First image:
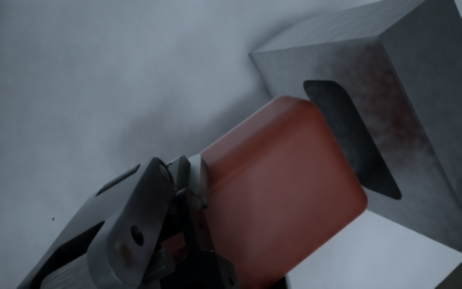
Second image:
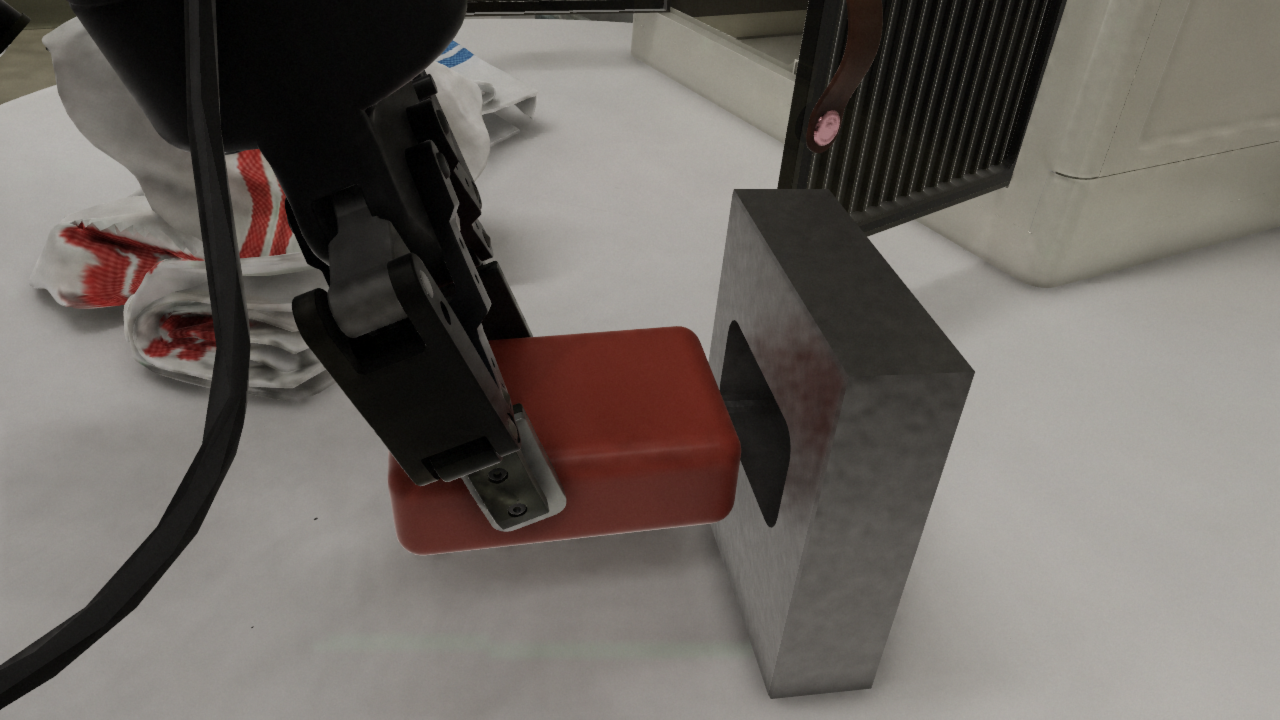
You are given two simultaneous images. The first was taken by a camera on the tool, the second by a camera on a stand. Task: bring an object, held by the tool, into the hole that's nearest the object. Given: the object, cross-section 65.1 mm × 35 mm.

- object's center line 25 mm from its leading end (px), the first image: (289, 177)
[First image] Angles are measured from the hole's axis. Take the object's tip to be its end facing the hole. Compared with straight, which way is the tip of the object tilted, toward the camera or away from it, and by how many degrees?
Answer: Toward the camera, 3°
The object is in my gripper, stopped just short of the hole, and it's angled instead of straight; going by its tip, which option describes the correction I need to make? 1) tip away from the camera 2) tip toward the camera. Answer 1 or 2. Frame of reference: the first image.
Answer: 1
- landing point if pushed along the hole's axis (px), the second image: (747, 416)
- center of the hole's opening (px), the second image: (751, 418)
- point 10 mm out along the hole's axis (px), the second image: (720, 420)
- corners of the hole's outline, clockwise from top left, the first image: (298, 79), (341, 80), (407, 204), (358, 185)
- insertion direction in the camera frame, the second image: [0.98, -0.03, 0.19]
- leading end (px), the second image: (716, 418)
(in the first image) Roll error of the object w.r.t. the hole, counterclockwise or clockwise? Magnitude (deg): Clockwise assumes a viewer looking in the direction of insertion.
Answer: 3° clockwise
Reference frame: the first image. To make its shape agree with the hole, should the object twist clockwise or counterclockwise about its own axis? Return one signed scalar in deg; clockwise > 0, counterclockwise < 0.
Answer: -3
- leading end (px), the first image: (330, 146)
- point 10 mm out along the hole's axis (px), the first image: (335, 152)
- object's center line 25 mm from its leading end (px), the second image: (639, 425)
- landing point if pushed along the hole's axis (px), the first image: (346, 134)
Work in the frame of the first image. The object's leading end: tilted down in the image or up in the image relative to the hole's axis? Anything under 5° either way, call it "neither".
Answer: neither
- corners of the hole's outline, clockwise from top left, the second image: (731, 310), (794, 438), (772, 540), (717, 403)
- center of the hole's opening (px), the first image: (350, 139)
